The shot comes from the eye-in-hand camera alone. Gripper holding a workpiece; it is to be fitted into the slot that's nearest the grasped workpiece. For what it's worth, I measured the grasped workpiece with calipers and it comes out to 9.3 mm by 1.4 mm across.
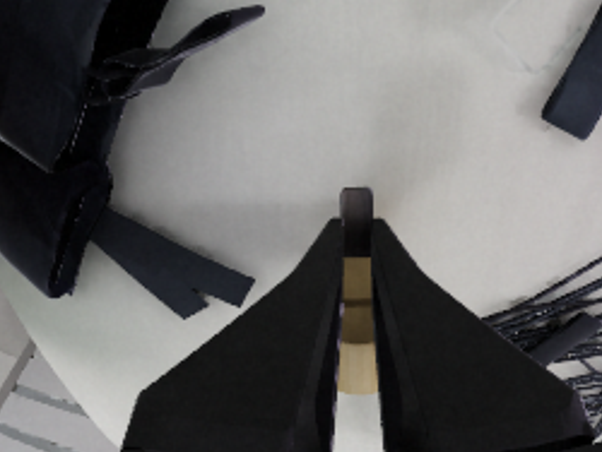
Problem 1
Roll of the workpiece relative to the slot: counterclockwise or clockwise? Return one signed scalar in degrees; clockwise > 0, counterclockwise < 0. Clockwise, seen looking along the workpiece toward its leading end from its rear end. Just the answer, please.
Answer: +3
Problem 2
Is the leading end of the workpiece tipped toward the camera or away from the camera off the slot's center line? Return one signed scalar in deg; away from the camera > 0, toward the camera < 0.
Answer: -12
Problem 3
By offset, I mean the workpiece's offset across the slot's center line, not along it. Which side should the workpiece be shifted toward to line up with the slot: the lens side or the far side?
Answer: the far side
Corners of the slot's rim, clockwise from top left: [340, 299], [376, 298], [377, 306], [340, 307]
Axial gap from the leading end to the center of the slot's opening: 22.0 mm
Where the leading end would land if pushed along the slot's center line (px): [358, 309]
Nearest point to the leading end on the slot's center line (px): [357, 249]
